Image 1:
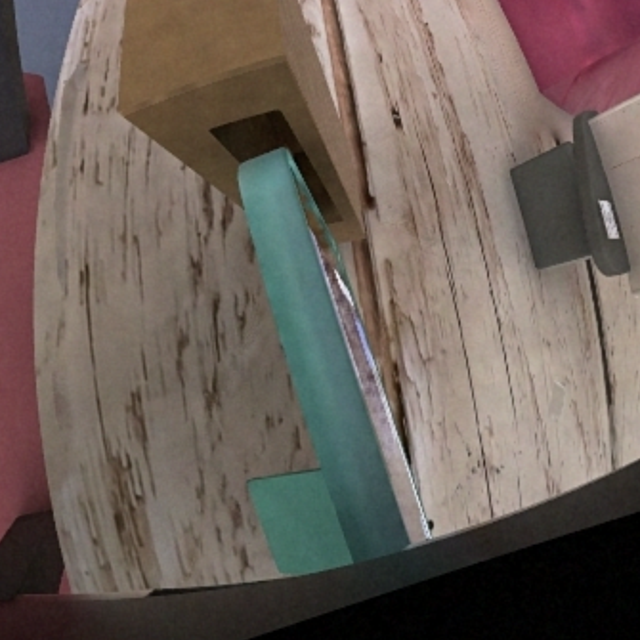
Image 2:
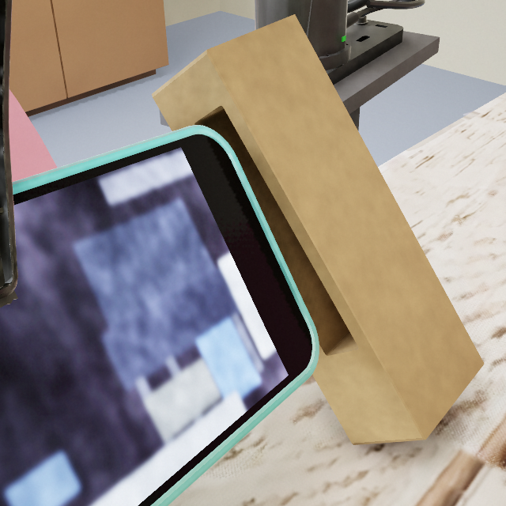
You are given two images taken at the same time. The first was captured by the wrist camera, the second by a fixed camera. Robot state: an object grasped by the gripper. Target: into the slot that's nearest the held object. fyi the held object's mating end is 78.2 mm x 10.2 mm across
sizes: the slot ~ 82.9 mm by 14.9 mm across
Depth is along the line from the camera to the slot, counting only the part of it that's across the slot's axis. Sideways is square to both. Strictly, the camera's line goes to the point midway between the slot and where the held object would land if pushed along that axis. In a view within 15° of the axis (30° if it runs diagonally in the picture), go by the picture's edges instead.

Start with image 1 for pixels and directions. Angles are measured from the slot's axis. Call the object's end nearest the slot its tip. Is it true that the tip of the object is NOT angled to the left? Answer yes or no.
no
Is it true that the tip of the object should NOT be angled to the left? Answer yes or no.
yes
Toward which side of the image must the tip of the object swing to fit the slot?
Right
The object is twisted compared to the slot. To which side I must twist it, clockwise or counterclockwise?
Counterclockwise
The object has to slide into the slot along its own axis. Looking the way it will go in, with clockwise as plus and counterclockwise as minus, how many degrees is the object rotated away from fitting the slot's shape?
+2°
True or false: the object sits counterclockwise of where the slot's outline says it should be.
False.
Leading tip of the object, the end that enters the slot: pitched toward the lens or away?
Away
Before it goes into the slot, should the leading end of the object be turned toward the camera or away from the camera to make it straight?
toward
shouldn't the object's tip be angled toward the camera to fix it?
yes
